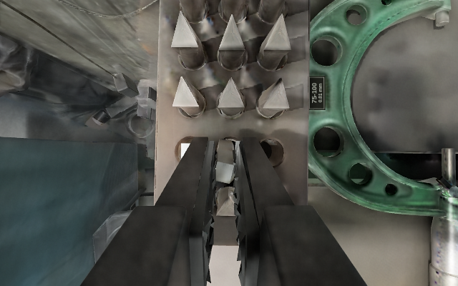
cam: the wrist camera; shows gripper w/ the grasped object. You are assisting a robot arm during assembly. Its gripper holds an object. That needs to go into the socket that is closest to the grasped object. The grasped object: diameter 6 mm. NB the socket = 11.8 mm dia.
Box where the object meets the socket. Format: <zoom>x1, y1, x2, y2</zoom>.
<zoom>160, 90, 260, 190</zoom>
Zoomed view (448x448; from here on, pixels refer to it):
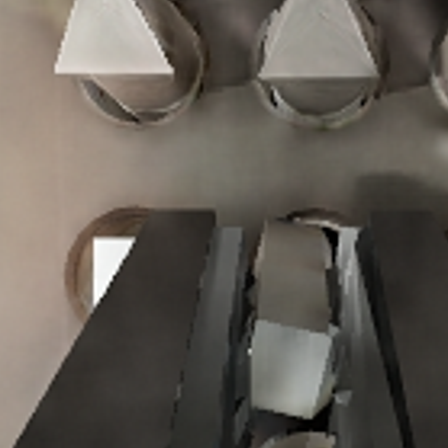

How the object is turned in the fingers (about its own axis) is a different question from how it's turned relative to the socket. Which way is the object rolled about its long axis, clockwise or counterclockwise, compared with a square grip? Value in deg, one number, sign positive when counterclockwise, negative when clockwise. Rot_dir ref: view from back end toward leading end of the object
-13

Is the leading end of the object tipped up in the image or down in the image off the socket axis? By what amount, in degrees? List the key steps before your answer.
Leading end at [291, 253]
20 mm back along its center line: [291, 334]
If it were straight, that would be at [286, 251]
The difference has a component of 83.3 px down in the image
At about 14.1 px/mm, that's 83.3 / 14.1 = 5.9 mm
Its back end leans asin(5.9 / 20) = 17° that way, so its leading end points up in the image
=> 17 degrees up

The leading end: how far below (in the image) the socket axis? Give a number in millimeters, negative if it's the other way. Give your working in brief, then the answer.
Leading end at [291, 253], socket at [314, 278]
Gap along the axis ≈ 3.6 mm
Pushed straight in, it lands at [292, 253]
Its miss has a component of 24.8 px up in the image
Scale that way ≈ 10.59 px/mm
Offset = 24.8 / 10.59 = 2.3 mm
=> -2.3

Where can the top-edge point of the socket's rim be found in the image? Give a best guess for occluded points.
[314, 214]

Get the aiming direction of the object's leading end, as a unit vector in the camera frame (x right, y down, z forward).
[-0.02, -0.27, 0.96]

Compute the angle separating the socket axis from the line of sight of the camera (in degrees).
1
